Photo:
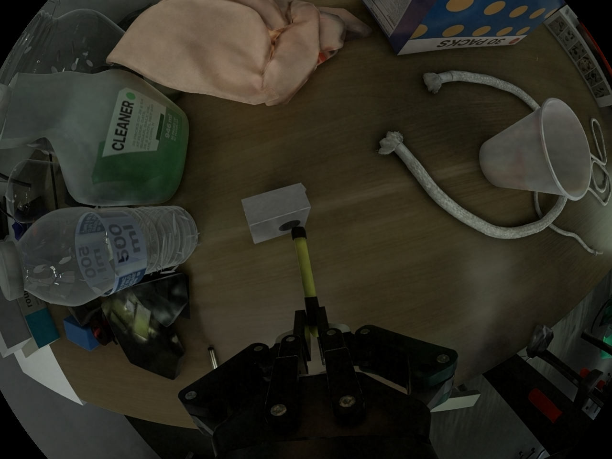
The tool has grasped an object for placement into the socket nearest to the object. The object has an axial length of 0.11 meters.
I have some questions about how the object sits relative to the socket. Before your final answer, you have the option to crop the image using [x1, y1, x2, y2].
[260, 190, 360, 290]
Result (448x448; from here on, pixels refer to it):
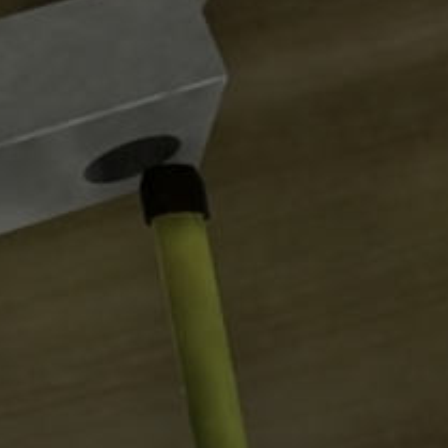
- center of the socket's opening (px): [132, 159]
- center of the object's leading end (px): [169, 171]
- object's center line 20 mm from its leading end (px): [180, 284]
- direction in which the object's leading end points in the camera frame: [-0.10, -0.96, 0.27]
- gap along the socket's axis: 3.4 mm

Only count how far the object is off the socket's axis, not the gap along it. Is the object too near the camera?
No

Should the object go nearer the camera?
Yes

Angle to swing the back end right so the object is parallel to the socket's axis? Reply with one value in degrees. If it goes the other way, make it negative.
15

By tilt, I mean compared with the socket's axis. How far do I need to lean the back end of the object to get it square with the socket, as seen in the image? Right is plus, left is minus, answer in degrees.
15°

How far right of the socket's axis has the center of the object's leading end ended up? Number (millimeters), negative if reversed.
5.3

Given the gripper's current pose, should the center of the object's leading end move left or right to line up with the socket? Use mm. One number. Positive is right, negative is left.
-5.3
